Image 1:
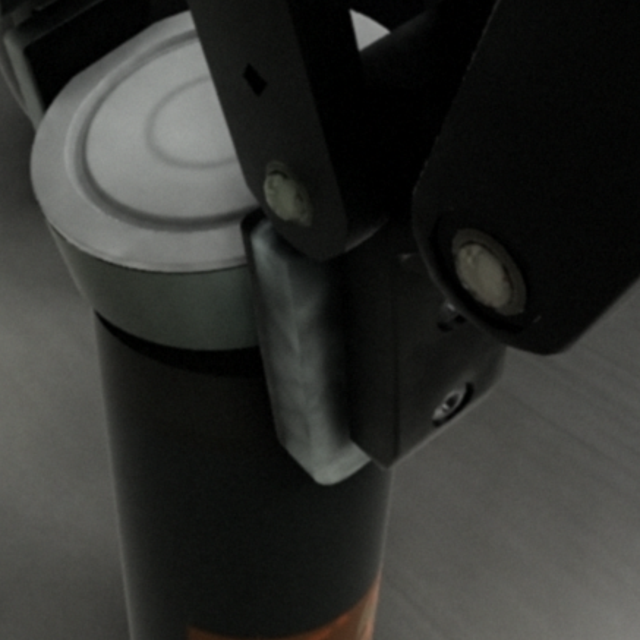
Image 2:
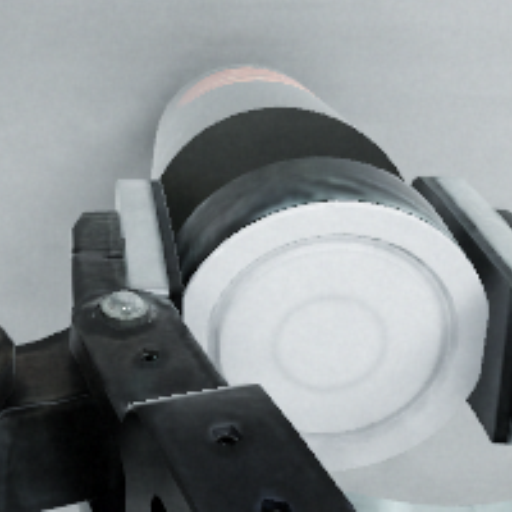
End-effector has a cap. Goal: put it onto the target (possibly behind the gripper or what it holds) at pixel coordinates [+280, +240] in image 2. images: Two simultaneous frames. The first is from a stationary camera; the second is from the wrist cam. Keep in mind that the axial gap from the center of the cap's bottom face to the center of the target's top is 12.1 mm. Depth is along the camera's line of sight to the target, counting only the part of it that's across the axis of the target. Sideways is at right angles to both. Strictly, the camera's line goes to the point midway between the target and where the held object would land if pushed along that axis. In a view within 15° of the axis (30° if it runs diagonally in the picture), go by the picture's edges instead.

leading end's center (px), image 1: (235, 205)
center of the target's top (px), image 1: (249, 273)
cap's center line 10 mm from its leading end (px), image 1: (219, 138)
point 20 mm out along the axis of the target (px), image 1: (249, 123)
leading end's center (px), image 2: (307, 288)
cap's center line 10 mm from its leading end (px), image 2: (324, 331)
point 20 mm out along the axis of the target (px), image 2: (295, 277)
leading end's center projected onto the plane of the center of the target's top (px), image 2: (297, 265)
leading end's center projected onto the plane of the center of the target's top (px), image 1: (236, 293)
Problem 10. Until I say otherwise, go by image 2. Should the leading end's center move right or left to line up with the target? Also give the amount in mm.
0.8 mm left
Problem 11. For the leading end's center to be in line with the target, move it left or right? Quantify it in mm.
0.8 mm left
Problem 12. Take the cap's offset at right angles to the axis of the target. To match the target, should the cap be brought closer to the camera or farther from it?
Closer
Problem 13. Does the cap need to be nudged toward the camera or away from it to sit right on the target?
Toward it
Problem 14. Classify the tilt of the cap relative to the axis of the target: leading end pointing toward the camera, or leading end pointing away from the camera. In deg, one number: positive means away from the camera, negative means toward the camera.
-18
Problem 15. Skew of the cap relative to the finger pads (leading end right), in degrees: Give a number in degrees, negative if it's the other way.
0
